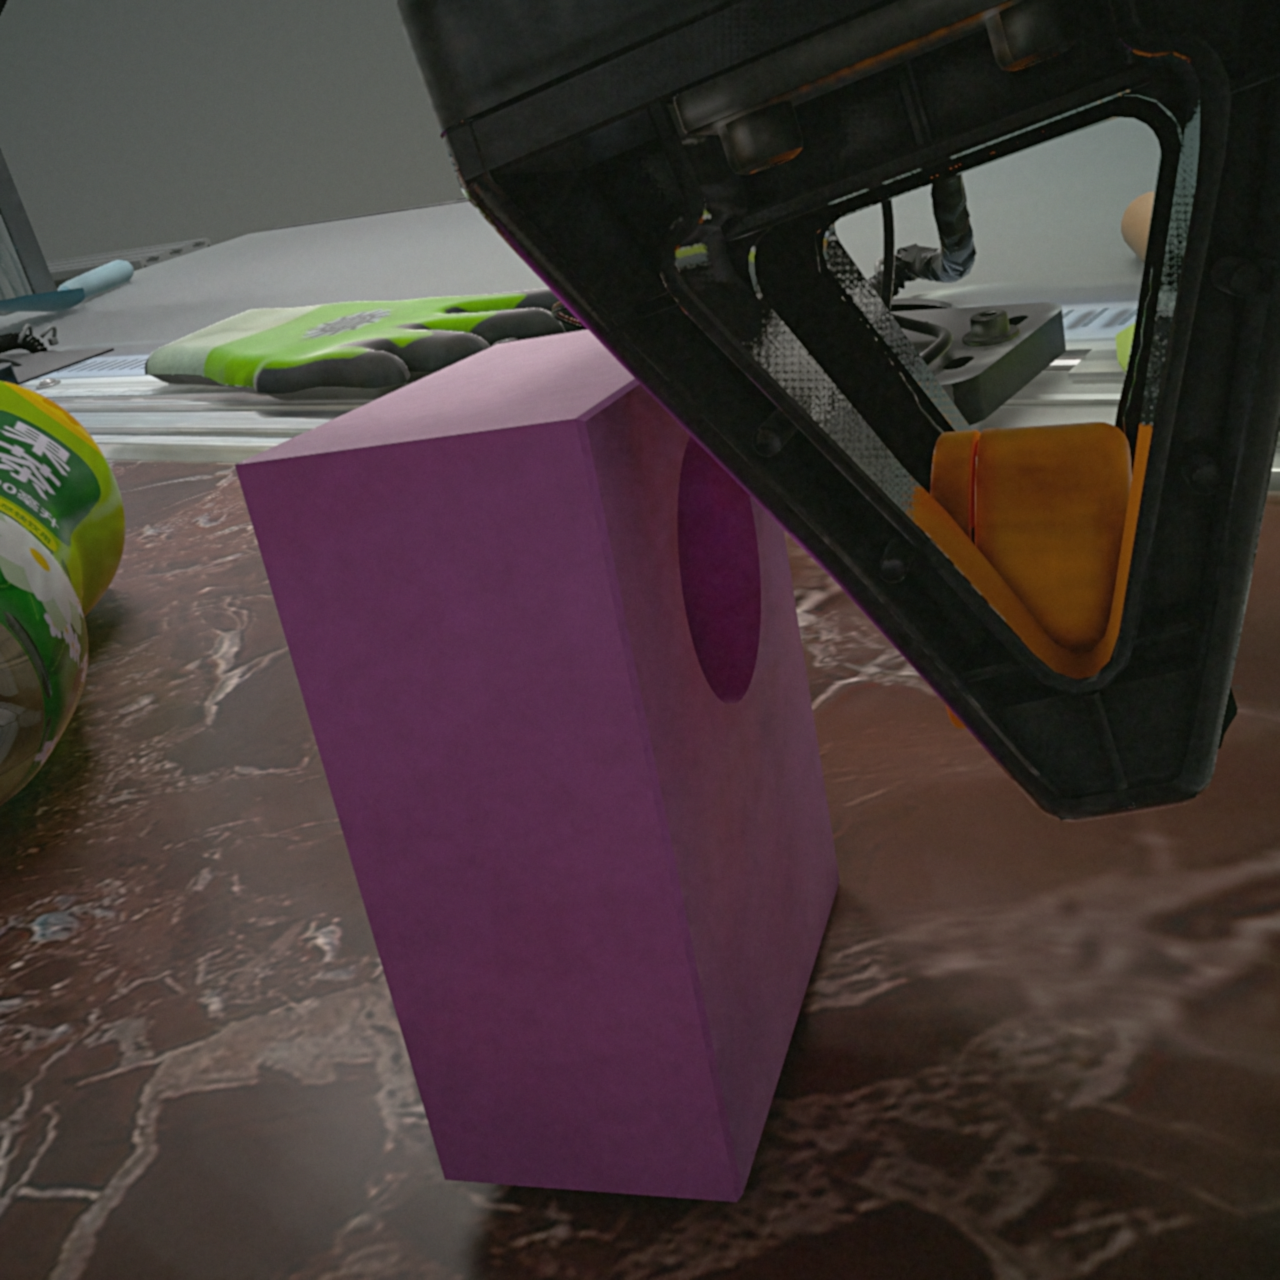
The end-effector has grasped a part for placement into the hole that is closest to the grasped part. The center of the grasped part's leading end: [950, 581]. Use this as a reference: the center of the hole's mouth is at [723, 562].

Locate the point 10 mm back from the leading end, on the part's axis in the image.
[1050, 575]
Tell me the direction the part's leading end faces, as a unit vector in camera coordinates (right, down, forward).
[-0.94, 0.04, 0.34]
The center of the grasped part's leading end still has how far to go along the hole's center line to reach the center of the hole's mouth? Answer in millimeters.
24.7 mm
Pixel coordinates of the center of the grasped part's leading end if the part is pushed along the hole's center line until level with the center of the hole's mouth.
[720, 600]
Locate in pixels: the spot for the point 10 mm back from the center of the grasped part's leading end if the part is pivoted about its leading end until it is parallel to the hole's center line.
[1050, 572]
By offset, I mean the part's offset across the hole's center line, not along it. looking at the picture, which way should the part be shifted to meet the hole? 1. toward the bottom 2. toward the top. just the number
2
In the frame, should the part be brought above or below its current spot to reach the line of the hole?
Above
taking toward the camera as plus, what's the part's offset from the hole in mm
+2.3 mm
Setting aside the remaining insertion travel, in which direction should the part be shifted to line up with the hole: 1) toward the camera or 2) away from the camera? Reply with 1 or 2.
2
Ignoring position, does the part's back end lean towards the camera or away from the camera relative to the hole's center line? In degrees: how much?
0°
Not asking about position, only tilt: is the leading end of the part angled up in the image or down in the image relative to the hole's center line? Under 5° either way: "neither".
neither
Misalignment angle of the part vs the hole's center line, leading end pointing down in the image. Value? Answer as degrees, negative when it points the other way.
-1
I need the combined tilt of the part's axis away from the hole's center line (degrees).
2
